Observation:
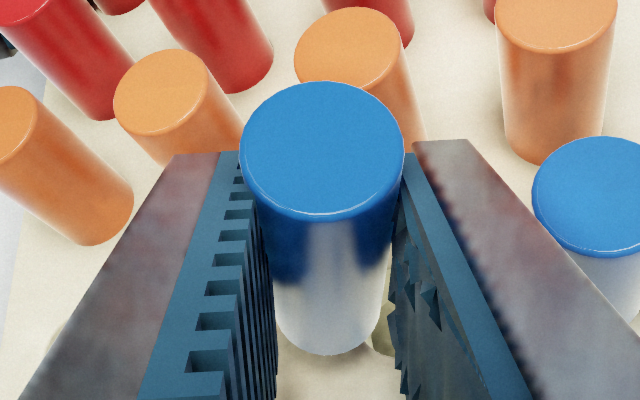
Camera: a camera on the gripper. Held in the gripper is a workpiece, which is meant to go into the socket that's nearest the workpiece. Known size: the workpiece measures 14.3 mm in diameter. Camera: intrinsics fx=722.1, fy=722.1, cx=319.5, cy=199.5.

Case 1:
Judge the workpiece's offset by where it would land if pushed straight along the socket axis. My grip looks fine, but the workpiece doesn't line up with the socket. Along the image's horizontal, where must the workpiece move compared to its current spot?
To the right of it.
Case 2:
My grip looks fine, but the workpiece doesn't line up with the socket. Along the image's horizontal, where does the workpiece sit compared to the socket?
To the left of it.
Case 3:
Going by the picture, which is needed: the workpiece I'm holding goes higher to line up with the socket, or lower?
higher
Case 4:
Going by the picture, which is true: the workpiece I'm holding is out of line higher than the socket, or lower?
lower
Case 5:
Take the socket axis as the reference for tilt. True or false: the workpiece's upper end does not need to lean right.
true
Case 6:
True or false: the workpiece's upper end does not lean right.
false
